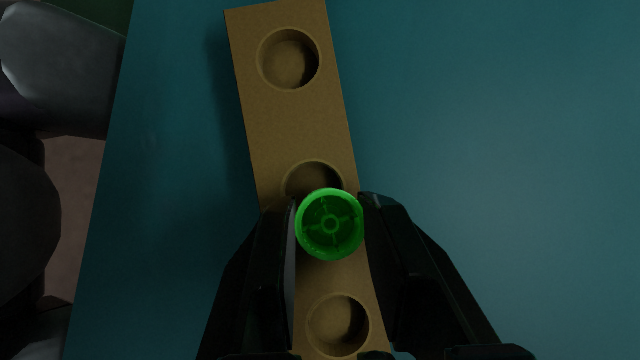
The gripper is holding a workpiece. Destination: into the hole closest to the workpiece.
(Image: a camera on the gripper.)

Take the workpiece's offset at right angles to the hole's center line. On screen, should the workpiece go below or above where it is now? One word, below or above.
above

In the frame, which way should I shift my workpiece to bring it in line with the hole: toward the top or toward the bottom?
top

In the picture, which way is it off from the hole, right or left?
right

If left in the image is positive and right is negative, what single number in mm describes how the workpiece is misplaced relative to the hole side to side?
-6 mm
